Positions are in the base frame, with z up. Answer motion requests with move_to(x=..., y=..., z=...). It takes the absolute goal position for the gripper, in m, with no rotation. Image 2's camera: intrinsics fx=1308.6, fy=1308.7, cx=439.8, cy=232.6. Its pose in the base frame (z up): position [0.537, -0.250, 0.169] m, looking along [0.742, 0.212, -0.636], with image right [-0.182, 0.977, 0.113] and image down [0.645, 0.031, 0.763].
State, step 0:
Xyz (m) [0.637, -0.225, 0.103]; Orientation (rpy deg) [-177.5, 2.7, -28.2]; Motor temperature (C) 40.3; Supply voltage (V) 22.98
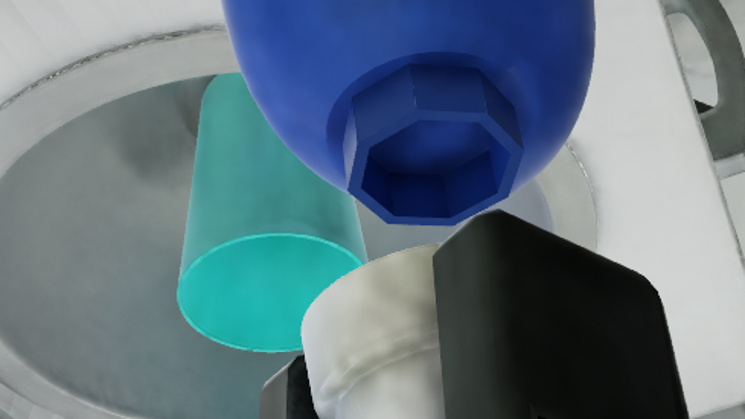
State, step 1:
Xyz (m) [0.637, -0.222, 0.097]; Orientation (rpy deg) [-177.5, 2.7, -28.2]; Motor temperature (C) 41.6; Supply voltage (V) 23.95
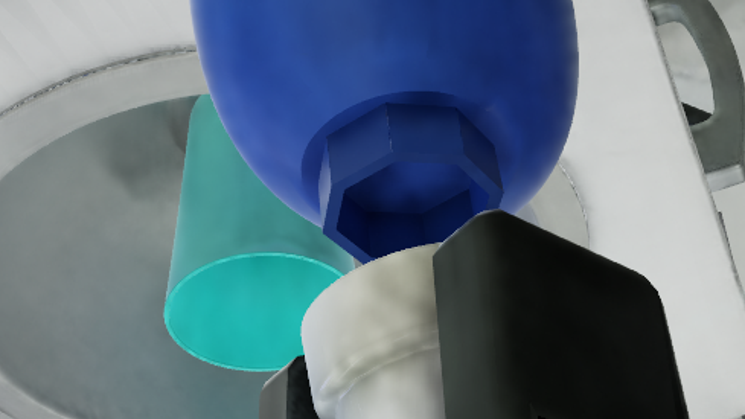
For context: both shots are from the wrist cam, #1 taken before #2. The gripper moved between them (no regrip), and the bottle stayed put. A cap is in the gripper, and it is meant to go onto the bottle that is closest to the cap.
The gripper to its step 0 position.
move_to(x=0.637, y=-0.225, z=0.103)
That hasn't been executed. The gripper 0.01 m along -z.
move_to(x=0.637, y=-0.222, z=0.087)
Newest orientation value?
[-177.5, 2.7, -28.2]
